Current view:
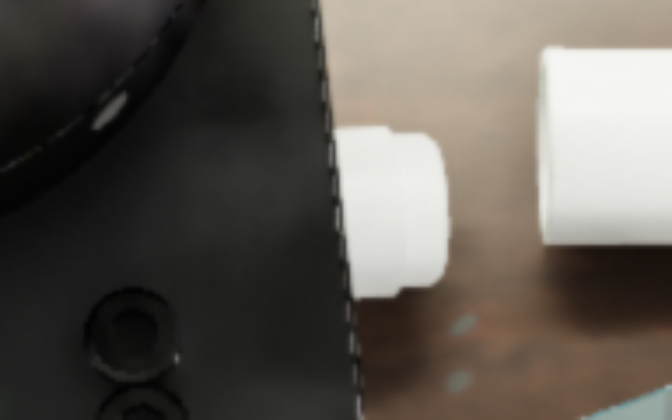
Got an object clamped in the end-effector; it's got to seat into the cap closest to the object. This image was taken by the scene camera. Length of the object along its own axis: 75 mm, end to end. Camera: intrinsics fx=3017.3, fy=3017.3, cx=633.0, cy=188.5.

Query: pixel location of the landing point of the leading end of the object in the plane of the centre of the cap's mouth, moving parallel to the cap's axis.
(546, 208)

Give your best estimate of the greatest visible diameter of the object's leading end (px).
153 px

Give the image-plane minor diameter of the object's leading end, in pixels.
29 px

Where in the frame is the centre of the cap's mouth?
(543, 146)

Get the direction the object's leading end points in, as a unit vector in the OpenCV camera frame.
[0.97, -0.05, 0.25]

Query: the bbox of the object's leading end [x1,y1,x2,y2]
[420, 132, 450, 285]

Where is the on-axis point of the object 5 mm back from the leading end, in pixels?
(384, 211)

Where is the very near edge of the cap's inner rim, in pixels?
(548, 146)

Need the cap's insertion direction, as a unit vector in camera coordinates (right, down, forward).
[1.00, 0.00, 0.09]

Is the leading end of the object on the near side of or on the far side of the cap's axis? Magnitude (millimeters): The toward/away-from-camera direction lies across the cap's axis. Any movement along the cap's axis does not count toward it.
Can't tell exactly from this view: probably between 24.0 mm to the near side and 0.0 mm. A closer look or another angle would help.

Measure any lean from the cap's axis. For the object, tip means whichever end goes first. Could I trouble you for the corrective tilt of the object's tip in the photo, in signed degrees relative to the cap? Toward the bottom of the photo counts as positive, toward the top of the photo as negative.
+3°

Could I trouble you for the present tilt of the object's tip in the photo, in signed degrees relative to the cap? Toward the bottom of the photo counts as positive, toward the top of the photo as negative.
-3°

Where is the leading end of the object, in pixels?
(434, 208)

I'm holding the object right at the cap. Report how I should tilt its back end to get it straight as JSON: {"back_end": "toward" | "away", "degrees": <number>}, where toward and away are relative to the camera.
{"back_end": "away", "degrees": 10}

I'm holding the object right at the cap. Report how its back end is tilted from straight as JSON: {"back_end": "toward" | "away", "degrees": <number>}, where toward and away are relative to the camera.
{"back_end": "toward", "degrees": 10}
